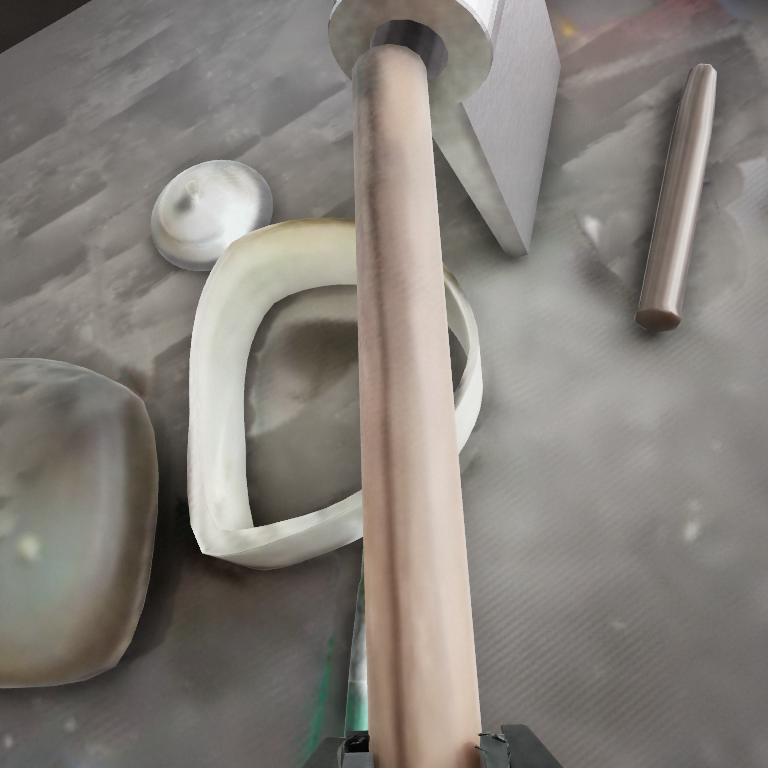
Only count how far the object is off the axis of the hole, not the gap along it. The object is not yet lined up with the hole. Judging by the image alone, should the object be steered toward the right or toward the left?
Toward the right
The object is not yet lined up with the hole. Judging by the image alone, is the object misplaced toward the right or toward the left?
Toward the left
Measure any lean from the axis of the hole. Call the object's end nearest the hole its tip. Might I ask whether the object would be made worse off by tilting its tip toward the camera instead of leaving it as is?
No
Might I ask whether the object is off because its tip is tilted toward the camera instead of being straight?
No
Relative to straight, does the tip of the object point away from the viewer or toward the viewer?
away
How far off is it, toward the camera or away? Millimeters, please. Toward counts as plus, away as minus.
-0.7 mm
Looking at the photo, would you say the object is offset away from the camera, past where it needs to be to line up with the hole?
Yes
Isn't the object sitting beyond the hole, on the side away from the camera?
Yes
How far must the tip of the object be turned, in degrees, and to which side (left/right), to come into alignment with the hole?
13 degrees, right
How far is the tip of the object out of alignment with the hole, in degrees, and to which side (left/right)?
13 degrees, left
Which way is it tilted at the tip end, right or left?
left
